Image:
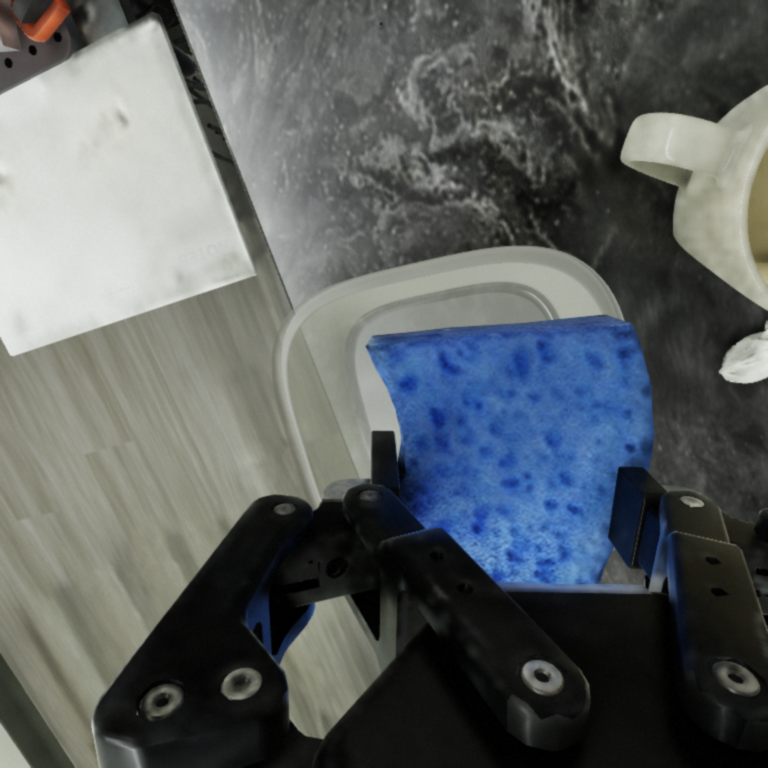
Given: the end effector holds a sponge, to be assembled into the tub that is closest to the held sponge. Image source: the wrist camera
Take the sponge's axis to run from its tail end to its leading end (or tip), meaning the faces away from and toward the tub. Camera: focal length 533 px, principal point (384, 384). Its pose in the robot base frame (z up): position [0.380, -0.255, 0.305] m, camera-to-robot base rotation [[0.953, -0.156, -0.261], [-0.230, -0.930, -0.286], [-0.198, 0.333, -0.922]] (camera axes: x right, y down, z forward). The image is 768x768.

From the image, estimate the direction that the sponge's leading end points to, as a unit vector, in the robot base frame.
[-0.19, -0.03, -0.98]
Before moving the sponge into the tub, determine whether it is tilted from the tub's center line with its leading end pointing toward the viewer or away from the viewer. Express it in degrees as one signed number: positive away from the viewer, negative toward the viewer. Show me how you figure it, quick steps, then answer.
Leading end at (490, 500)
20 mm back along its center line: (501, 534)
If it were straight, that would be at (489, 537)
The difference has a component of 4.7 px toward the viewer
At about 2.94 px/mm, that's 4.7 / 2.94 = 1.6 mm
Its tail end leans asin(1.6 / 20) = 5° that way, so its leading end points away from the viewer
Final answer: +5
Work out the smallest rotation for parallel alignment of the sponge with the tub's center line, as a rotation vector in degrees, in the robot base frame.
[2, -11, 0]
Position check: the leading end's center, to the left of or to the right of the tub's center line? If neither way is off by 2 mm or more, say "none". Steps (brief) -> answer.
Leading end at (490, 500), tub at (451, 434)
Gap along the axis ≈ 97.4 mm
Pushed straight in, it lands at (492, 394)
Its miss has a component of 36.2 px to the right
Scale that way ≈ 2.02 px/mm
Offset = 36.2 / 2.02 = 17.9 mm
Final answer: Right
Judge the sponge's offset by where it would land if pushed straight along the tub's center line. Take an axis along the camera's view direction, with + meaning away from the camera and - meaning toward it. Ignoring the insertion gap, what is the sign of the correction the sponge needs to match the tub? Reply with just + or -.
+
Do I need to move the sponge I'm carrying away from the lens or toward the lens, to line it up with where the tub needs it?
I need to move it away from the lens.
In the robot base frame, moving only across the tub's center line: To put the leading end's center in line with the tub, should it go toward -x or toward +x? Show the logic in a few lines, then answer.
Move to the right ≈ -17.9 mm, along [0.96, -0.29, 0.00]
Move away from the viewer ≈ 24.1 mm, along [-0.29, -0.96, 0.00]
x: -17.9 × 0.96 + 24.1 × -0.29 = -24.2 mm
Final answer: -x
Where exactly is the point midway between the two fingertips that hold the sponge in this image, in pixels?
(485, 457)
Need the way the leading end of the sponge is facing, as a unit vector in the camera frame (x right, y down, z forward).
[0.02, -0.27, 0.96]
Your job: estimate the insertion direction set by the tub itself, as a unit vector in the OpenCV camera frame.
[0.20, -0.33, 0.92]
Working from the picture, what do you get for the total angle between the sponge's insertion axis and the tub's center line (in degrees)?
11°
